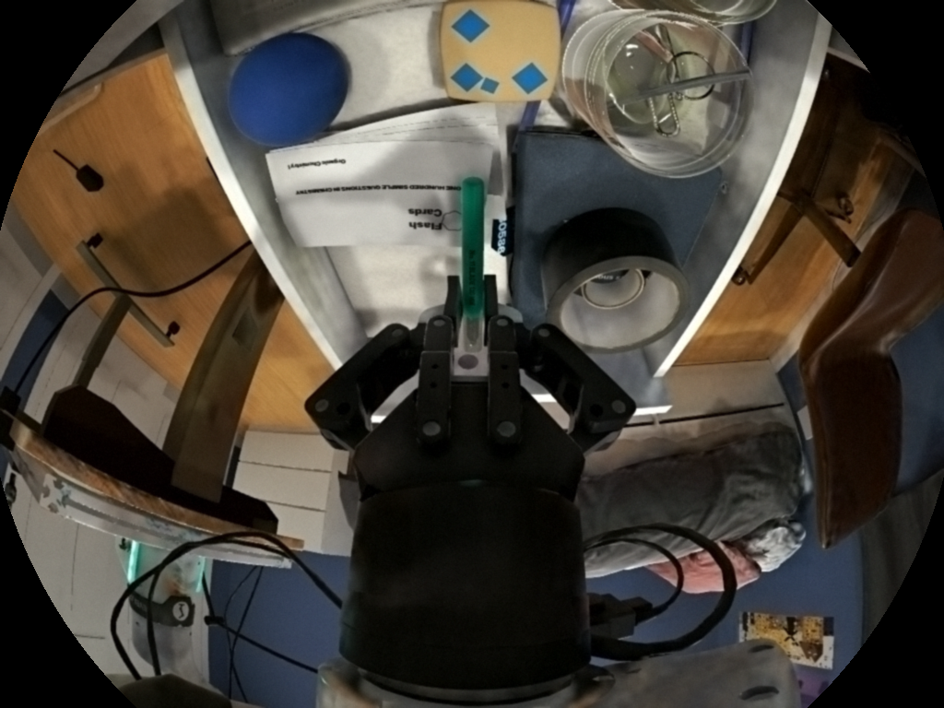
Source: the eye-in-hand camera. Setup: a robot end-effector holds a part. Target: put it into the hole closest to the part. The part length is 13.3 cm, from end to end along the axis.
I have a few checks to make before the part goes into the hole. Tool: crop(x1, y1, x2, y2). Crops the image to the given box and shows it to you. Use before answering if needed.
crop(430, 290, 530, 390)
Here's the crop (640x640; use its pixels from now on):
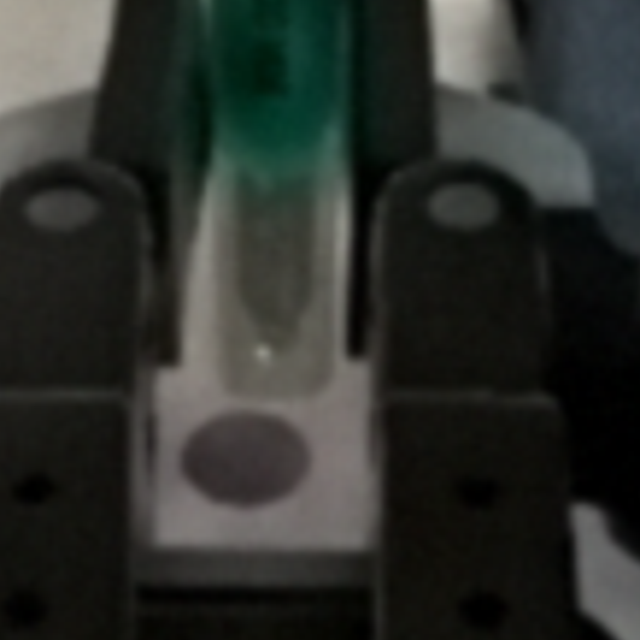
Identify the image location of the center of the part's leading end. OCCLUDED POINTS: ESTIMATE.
(275, 391)
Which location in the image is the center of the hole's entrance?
(246, 458)
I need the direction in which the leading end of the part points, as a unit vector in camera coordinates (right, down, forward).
[0.00, 0.55, 0.84]
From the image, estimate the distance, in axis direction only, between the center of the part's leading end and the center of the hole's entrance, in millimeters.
18.9
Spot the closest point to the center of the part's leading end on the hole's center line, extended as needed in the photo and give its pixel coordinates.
(243, 367)
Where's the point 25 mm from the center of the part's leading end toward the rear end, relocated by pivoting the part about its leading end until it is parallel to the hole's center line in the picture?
(274, 252)
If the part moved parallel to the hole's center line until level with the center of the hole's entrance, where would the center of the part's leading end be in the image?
(275, 481)
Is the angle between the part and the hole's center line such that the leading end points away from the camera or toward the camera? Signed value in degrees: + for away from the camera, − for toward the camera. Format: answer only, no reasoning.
1.1
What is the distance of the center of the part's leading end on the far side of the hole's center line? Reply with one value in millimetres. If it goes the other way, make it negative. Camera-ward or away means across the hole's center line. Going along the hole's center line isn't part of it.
-3.4
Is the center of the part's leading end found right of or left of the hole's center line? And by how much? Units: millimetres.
3.6 mm right
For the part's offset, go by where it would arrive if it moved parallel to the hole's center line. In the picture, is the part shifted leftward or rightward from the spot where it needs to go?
It's shifted rightward.
